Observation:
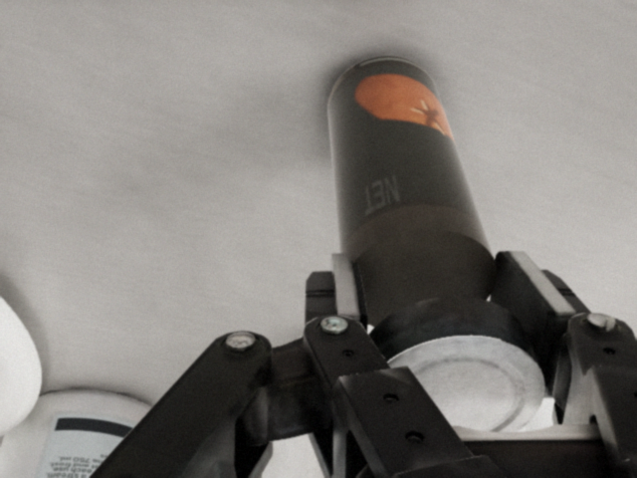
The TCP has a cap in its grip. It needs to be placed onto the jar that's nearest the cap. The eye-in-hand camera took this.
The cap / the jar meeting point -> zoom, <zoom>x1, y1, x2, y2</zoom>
<zoom>200, 140, 530, 470</zoom>
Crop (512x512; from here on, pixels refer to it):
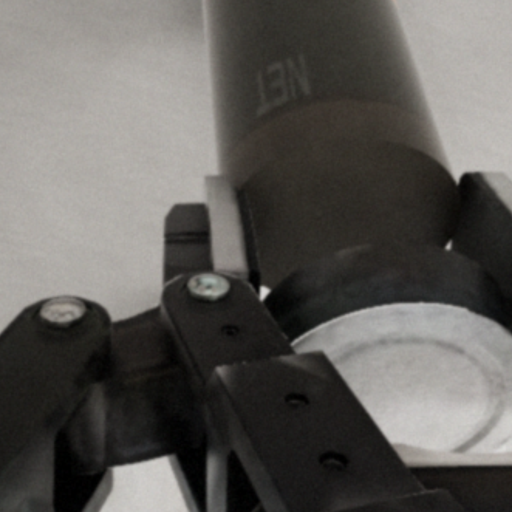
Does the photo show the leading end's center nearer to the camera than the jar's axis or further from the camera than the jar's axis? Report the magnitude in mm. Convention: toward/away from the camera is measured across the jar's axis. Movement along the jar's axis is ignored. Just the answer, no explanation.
further, 1.9 mm
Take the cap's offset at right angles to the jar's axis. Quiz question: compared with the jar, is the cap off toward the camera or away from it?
Away from it
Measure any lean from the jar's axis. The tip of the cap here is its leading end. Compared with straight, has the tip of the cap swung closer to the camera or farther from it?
farther
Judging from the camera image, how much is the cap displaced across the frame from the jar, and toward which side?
1.8 mm toward the right
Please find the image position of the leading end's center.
(375, 339)
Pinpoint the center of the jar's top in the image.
(340, 225)
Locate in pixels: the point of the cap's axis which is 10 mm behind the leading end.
(389, 392)
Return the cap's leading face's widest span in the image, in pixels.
267 px
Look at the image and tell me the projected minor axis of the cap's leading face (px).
176 px
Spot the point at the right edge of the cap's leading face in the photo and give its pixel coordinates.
(509, 313)
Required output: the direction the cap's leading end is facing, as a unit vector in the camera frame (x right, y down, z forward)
[-0.04, -0.60, 0.80]
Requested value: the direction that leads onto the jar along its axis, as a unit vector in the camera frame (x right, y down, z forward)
[-0.04, -0.70, 0.72]
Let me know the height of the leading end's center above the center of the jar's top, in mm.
22.2 mm
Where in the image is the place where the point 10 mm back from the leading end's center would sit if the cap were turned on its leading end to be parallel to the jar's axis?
(388, 397)
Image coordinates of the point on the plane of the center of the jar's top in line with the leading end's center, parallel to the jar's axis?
(352, 230)
